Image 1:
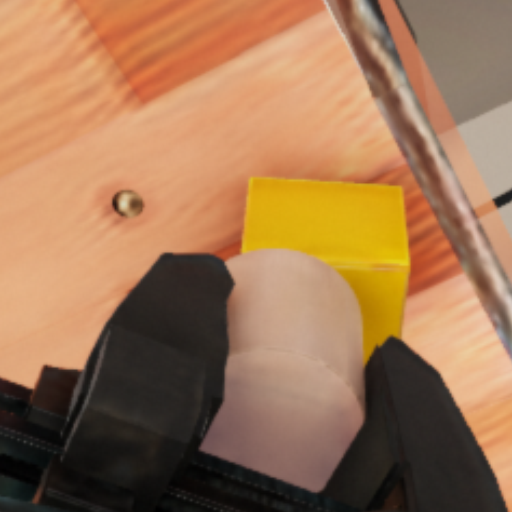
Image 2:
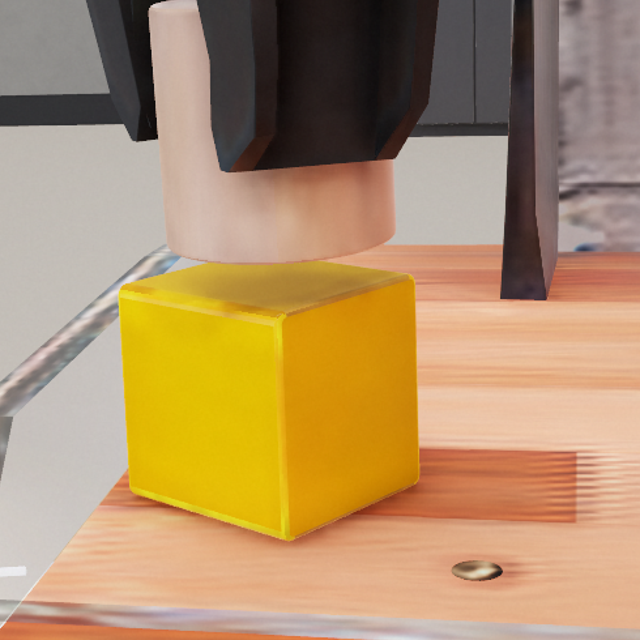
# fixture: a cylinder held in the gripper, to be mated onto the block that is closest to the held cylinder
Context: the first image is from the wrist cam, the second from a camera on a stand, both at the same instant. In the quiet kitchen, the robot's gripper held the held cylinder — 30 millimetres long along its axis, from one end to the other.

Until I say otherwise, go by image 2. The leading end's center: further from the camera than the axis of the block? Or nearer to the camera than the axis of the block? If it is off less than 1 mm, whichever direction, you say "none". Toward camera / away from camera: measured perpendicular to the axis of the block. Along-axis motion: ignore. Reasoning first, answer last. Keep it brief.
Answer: Image 2: leading end at (281, 239), block at (266, 278)
Image 1: leading end at (276, 322), block at (320, 327)
Let g be the gap along the axis, d the offset away from image 2's camera, and s the offset to the right in image 2
s ≈ 2.1 mm
In image 2 it looks 4.8 mm out along the axis: 0.98 g + 0.22 d = 4.8
In image 1 it looks -7.6 mm across the axis (right is positive): 0.64 d - 0.77 s = -7.6
Solving: g = 7.0 mm, d = -9.3 mm
So: Nearer

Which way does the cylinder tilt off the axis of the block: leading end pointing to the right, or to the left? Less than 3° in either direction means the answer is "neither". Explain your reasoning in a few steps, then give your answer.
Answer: Leading end at (281, 239)
10 mm back along its center line: (276, 161)
If it were straight, that would be at (278, 160)
The difference has a component of 1.7 px to the left
At about 8.02 px/mm, that's 1.7 / 8.02 = 0.2 mm
Its back end leans asin(0.2 / 10) = 1° that way, so its leading end points to the right
So: neither

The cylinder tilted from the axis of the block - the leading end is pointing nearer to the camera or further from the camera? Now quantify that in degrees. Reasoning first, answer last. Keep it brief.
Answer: If it were straight, the cylinder would be seen about 79° from end-on
It's seen about 78° from end-on
Its back end leans 79 - 78 = 1° nearer to the camera, so its leading end points further from the camera
So: 1° further
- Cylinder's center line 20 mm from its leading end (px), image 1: (271, 390)
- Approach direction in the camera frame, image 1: [0.00, -0.59, 0.81]
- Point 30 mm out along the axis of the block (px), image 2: (257, 50)
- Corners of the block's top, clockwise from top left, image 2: (114, 284), (256, 248), (417, 272), (278, 314)
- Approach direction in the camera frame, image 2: [0.04, 0.97, 0.25]
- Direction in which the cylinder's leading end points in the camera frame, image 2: [0.06, 0.96, 0.27]
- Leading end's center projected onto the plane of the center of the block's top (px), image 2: (283, 293)
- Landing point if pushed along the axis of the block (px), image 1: (277, 299)

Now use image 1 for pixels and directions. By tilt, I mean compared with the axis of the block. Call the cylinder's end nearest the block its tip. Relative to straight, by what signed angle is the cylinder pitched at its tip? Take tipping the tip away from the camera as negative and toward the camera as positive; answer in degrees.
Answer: -2°
